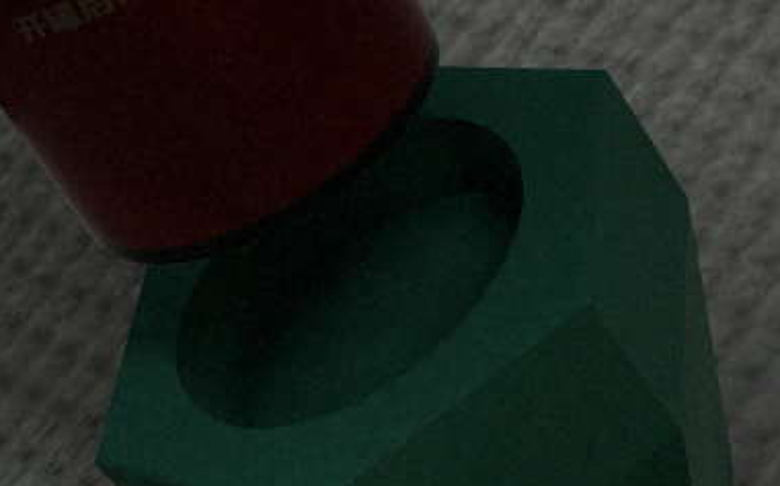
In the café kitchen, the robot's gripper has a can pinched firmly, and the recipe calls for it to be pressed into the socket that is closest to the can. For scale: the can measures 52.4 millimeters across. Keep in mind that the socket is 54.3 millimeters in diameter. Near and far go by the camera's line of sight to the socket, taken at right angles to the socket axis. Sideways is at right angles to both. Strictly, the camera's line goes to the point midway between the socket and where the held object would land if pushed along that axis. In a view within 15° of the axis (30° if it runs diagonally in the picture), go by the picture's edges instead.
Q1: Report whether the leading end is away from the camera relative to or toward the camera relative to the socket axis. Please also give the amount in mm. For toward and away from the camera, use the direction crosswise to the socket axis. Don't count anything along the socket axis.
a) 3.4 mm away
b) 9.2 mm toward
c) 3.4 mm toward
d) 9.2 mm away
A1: d
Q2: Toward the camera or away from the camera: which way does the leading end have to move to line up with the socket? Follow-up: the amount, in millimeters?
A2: Toward, 9.2 mm
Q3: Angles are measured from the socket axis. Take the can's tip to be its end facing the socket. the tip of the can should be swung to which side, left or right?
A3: right
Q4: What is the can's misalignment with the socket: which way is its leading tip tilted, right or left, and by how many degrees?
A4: Left, 6 degrees
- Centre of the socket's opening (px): (342, 267)
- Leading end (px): (260, 130)
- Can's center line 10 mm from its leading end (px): (224, 72)
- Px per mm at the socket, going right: 7.5
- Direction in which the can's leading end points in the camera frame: [0.48, 0.68, 0.56]
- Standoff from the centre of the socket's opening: 18.9 mm
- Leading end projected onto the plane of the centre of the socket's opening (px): (335, 225)
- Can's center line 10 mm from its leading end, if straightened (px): (218, 77)
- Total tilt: 6°
